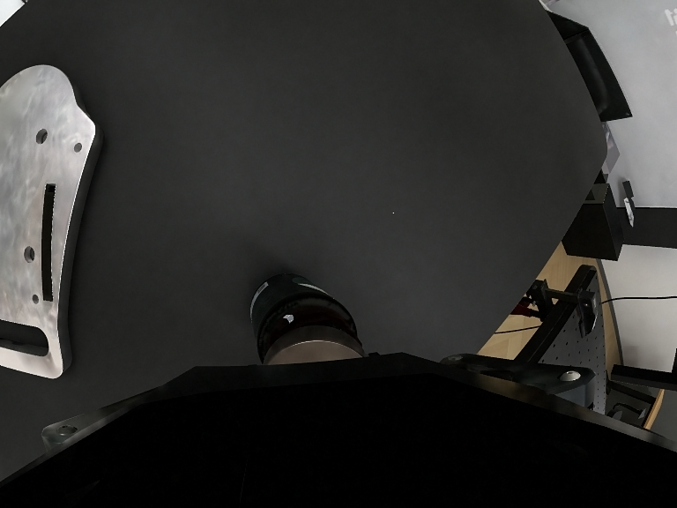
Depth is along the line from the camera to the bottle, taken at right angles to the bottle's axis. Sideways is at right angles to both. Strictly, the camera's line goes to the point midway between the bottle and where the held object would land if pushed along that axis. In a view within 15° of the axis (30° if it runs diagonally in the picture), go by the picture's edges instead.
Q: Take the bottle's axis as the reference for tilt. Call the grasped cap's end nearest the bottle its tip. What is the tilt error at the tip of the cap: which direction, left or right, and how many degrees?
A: Right, 12°
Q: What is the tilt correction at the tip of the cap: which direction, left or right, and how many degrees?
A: Left, 12°
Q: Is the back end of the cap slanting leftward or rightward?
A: It slants leftward.
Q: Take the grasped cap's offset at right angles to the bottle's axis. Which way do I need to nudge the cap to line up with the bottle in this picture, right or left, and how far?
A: Right, 5.8 mm
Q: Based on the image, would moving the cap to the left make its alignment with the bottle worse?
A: Yes
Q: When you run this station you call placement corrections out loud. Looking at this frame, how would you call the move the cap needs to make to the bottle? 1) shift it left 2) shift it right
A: 2
